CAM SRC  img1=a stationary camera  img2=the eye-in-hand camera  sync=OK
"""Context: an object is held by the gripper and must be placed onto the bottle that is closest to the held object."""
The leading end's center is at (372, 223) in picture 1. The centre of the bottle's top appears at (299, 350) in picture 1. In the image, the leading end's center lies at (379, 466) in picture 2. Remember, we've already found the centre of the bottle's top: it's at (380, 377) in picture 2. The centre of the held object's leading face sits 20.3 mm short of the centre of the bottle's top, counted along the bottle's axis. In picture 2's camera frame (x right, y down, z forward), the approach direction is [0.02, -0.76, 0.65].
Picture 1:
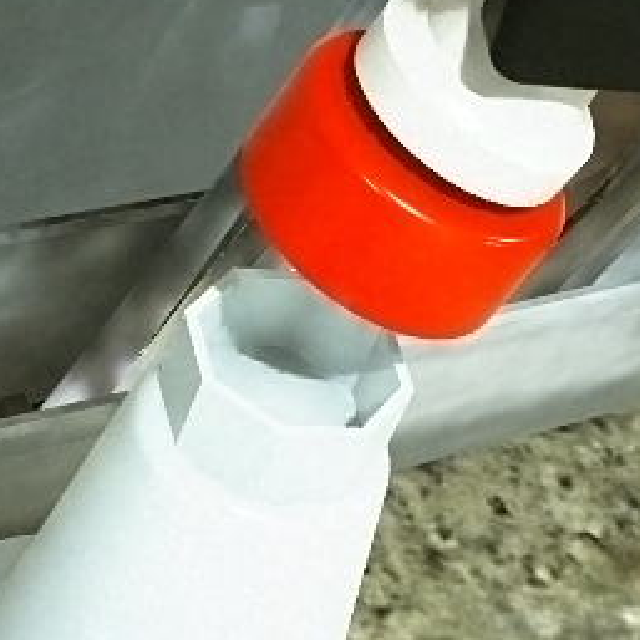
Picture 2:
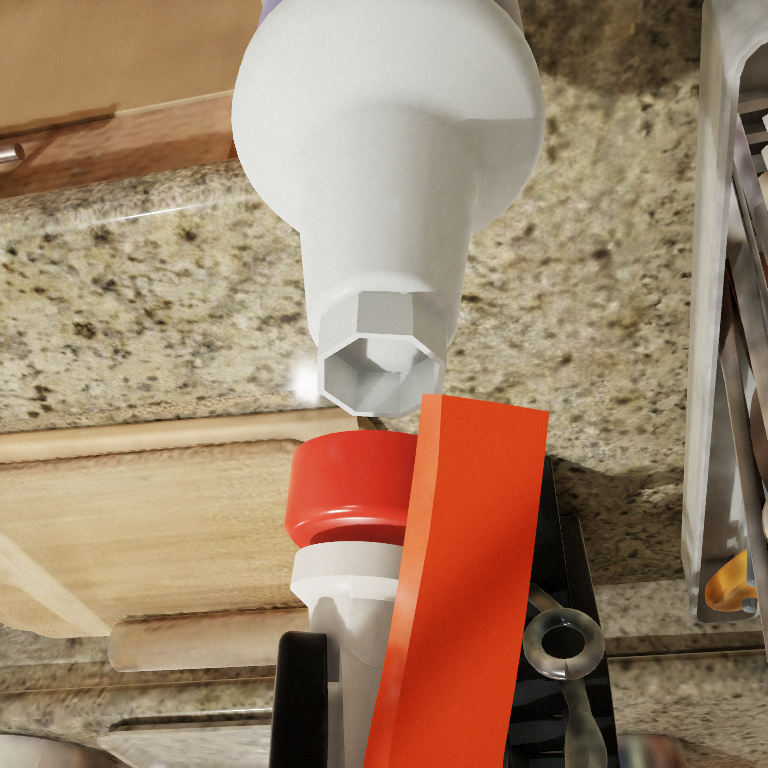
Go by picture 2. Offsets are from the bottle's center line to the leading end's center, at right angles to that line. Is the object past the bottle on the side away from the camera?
Yes
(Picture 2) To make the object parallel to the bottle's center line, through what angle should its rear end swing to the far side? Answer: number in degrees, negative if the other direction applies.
-12
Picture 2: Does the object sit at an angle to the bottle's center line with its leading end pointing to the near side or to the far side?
near side
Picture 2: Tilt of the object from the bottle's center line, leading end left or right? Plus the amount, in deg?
2° right
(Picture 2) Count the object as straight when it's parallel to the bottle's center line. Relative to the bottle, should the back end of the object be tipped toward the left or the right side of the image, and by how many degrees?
Toward the right side, 2 degrees
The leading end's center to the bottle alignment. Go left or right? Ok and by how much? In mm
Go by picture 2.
0 mm
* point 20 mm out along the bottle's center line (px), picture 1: (356, 225)
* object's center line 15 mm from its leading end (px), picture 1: (446, 128)
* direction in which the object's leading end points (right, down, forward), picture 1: [-0.53, 0.64, 0.56]
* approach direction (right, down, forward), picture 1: [-0.34, 0.68, 0.65]
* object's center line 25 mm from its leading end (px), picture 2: (371, 601)
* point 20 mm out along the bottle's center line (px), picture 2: (378, 459)
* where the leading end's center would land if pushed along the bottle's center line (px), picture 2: (382, 384)
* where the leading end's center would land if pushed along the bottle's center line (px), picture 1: (315, 349)
